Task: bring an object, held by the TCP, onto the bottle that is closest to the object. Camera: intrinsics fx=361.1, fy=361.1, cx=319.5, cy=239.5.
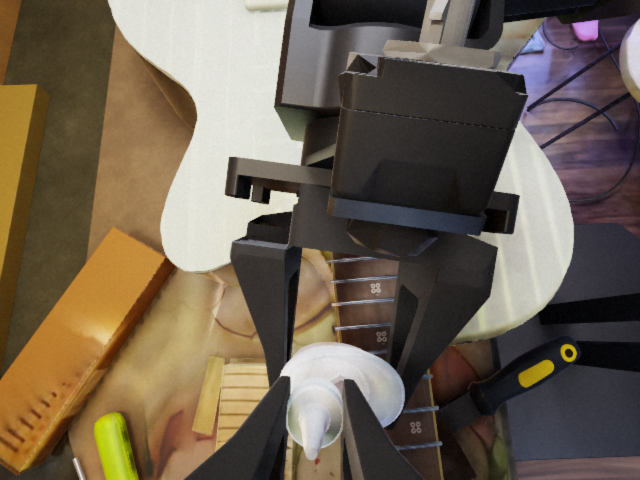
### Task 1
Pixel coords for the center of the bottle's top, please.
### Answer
(342, 396)
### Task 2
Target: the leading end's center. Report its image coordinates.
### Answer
(315, 406)
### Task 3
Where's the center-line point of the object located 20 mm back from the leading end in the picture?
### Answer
(313, 428)
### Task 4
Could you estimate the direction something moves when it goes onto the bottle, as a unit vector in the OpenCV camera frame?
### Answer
[0.00, 0.25, 0.97]
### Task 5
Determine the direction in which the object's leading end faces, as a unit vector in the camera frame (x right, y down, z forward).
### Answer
[0.01, 0.19, 0.98]
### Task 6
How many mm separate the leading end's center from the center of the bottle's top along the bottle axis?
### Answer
Can't tell exactly from nearly end-on: probably 1 to 14 mm. A look from the side would settle it.
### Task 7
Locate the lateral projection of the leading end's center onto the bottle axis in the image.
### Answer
(343, 398)
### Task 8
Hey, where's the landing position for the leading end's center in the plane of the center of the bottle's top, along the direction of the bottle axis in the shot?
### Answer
(315, 403)
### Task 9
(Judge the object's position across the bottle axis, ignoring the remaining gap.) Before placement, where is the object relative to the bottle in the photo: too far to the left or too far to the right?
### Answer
It's too far to the left.
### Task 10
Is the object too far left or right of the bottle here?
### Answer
left
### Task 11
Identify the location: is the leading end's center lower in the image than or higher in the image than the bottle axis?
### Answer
lower
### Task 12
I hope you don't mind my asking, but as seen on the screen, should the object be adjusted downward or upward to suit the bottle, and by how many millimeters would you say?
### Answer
Upward, 2 mm
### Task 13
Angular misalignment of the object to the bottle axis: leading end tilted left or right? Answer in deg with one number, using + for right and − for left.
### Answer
1
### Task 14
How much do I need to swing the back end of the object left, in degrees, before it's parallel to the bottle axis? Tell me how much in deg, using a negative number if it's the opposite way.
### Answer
-1
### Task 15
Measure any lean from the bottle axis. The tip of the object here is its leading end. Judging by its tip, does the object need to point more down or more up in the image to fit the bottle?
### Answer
down
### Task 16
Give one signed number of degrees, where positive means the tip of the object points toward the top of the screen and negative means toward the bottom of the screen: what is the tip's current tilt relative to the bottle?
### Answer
4
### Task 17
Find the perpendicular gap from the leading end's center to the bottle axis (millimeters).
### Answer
8
